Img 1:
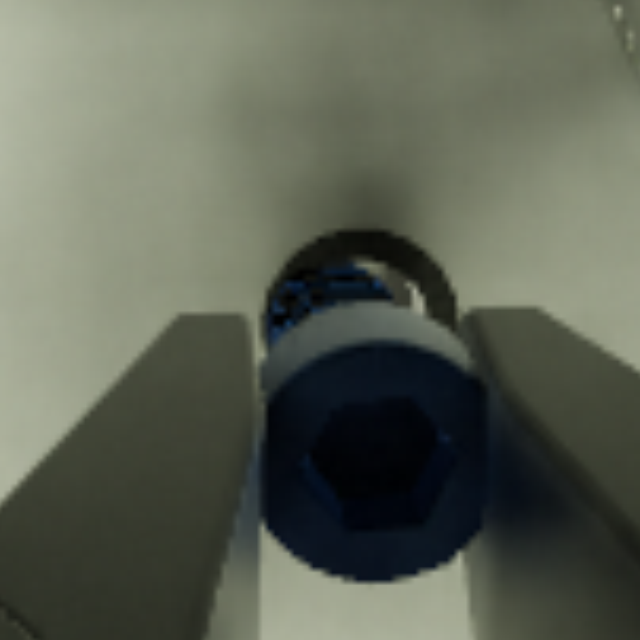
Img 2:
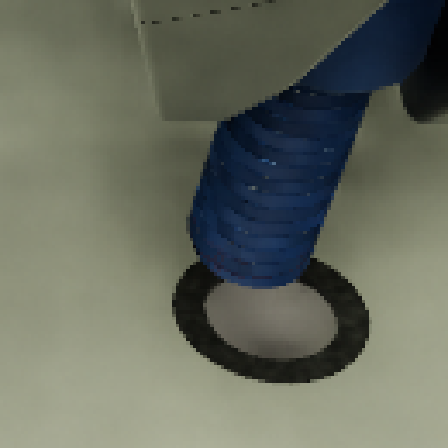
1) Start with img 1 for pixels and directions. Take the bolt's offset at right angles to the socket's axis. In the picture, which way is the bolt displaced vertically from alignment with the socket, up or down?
Up
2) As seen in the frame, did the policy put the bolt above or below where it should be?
Above
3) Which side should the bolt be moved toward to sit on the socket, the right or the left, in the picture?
right
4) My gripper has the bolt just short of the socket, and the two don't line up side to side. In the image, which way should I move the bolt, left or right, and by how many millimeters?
Right, 2.2 mm
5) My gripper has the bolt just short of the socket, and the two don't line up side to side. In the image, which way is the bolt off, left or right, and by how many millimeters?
Left, 2.2 mm
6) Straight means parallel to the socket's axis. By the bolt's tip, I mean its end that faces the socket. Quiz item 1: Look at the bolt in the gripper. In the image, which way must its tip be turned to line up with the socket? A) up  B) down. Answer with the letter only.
B
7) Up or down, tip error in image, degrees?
Up 7°
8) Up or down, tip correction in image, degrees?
Down 7°
